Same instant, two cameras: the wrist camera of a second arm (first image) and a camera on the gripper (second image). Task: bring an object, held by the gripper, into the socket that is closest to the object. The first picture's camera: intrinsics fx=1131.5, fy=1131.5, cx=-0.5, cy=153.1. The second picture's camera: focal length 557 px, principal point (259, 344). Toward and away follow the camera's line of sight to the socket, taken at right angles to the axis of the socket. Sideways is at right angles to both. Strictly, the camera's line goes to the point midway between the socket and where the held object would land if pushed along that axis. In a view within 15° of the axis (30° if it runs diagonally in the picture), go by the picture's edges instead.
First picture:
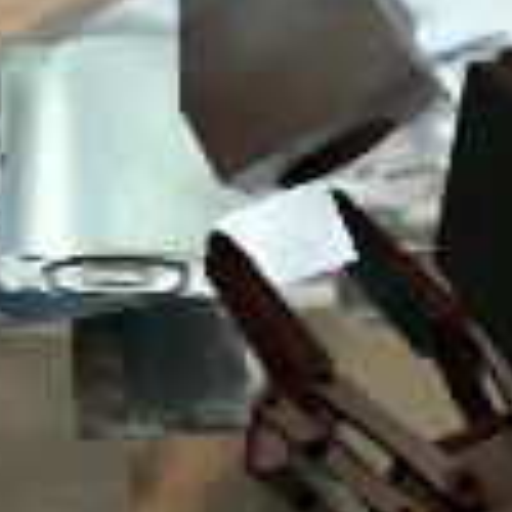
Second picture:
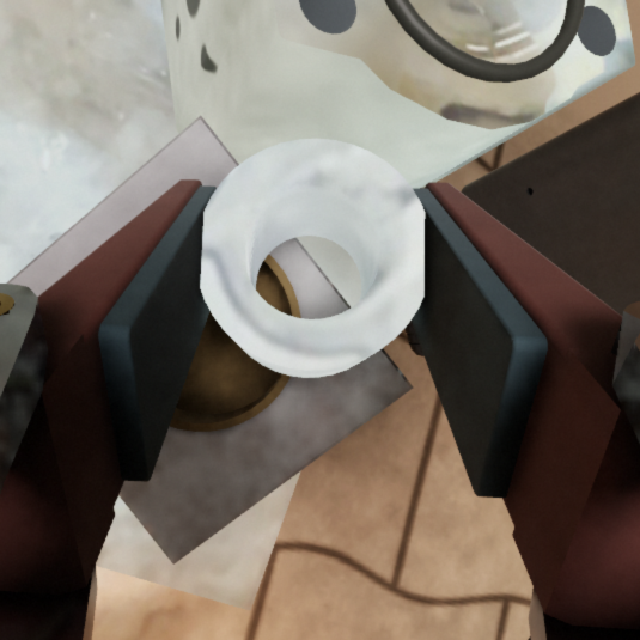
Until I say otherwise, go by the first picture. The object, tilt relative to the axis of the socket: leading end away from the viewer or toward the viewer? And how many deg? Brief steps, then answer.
If it were straight, the object would be seen about 77° from end-on
It's seen about 86° from end-on
Its back end leans 86 - 77 = 9° away from the viewer, so its leading end points toward the viewer
=> toward, 9°

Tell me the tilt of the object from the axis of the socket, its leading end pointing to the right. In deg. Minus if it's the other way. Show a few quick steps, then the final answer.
Leading end at (270, 201)
20 mm back along its center line: (293, 257)
If it were straight, that would be at (299, 253)
The difference has a component of 6.9 px to the left
At about 3.08 px/mm, that's 6.9 / 3.08 = 2.2 mm
Its back end leans asin(2.2 / 20) = 6° that way, so its leading end points to the right
=> 6

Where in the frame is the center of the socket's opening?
(335, 155)

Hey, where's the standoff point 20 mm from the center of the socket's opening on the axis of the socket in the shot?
(365, 207)

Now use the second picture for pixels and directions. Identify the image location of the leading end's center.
(308, 286)

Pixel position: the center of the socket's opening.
(198, 330)

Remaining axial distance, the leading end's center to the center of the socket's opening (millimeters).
4.2 mm

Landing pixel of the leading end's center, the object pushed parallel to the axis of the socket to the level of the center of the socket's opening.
(308, 287)

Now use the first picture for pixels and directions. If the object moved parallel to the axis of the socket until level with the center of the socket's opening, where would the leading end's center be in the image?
(264, 190)
